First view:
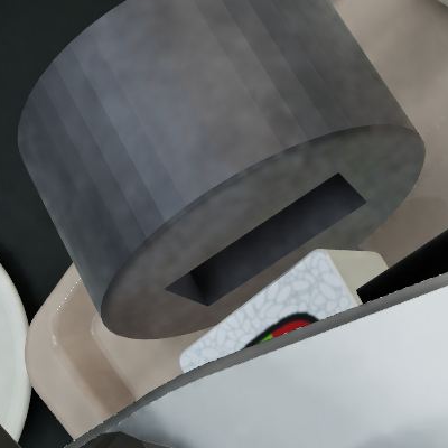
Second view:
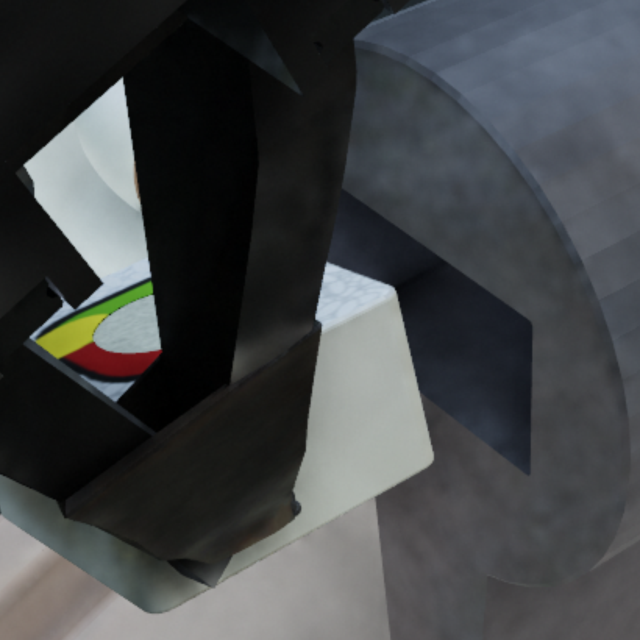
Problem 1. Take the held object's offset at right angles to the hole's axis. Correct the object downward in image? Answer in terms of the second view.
Yes
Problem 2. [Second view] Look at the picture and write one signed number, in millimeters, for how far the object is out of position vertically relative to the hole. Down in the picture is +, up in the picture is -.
-3.4 mm
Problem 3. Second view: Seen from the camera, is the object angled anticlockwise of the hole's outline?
Yes
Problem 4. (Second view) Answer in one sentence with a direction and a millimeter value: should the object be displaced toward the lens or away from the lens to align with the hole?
It should be displaced 2.7 mm toward the lens.
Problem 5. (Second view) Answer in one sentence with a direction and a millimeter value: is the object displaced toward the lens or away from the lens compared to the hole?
It is displaced 2.7 mm away from the lens.
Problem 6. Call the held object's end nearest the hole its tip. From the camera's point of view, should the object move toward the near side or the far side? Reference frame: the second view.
Toward the near side.
